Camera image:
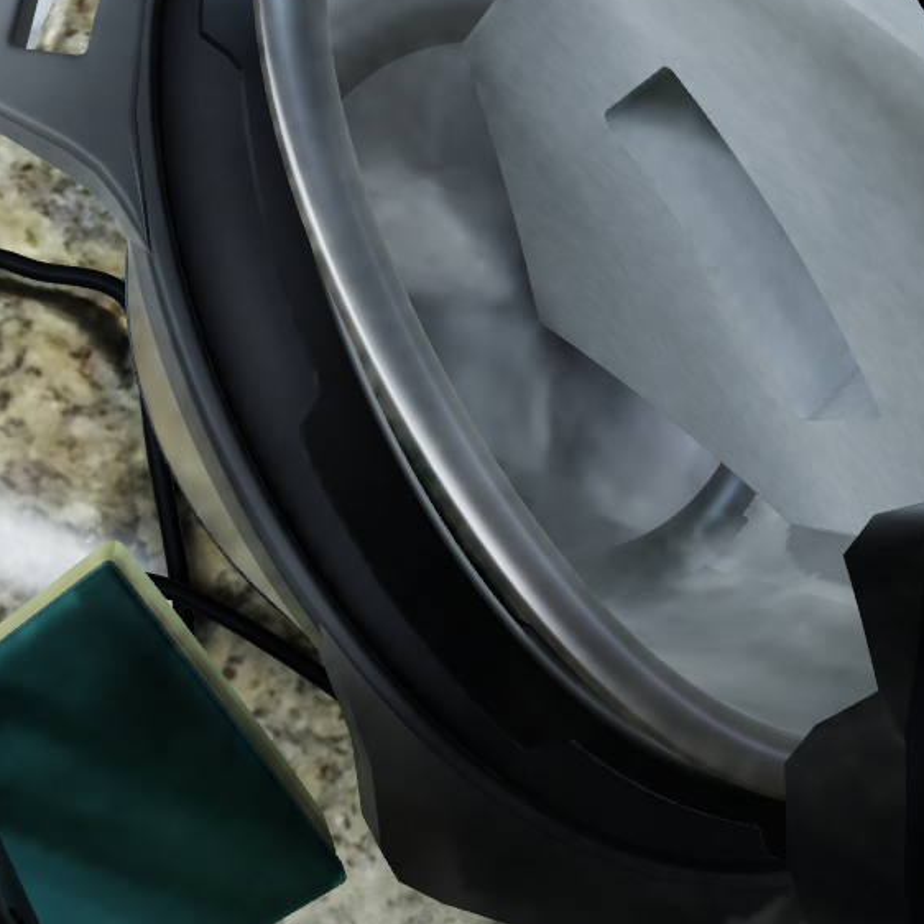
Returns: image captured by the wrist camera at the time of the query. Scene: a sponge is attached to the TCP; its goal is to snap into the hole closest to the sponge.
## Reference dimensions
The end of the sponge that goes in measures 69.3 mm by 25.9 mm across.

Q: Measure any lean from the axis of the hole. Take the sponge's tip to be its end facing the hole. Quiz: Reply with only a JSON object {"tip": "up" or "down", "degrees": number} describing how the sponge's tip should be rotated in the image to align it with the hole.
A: {"tip": "up", "degrees": 3.6}
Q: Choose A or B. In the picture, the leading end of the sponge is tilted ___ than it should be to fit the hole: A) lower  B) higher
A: A
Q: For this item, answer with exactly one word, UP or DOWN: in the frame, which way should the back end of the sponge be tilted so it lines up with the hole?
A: DOWN
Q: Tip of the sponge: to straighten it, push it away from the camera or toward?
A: Away
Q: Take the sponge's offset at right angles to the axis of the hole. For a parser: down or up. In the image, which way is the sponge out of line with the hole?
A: down
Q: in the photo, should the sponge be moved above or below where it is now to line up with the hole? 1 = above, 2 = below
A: 1
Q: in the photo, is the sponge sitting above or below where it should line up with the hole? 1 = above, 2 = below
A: 2
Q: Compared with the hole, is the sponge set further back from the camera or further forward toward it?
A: Further back
